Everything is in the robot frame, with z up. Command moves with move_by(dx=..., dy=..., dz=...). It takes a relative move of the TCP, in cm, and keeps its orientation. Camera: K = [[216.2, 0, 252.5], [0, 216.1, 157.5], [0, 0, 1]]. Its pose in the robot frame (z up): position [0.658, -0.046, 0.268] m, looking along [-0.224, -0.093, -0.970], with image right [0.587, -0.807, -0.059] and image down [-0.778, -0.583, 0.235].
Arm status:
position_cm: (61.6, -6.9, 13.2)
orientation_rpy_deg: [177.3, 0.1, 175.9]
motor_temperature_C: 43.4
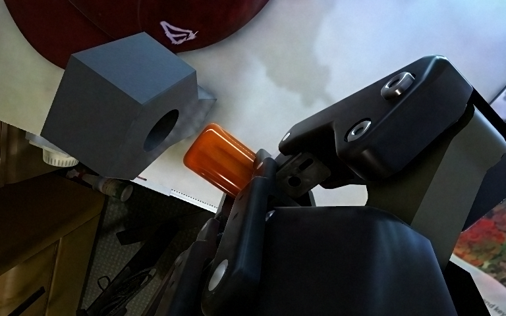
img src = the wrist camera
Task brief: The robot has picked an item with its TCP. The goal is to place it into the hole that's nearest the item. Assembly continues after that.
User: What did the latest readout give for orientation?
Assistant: [177.3, 0.1, 175.9]
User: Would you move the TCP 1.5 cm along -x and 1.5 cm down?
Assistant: move_by(dx=-1.5, dy=0.0, dz=-1.5)
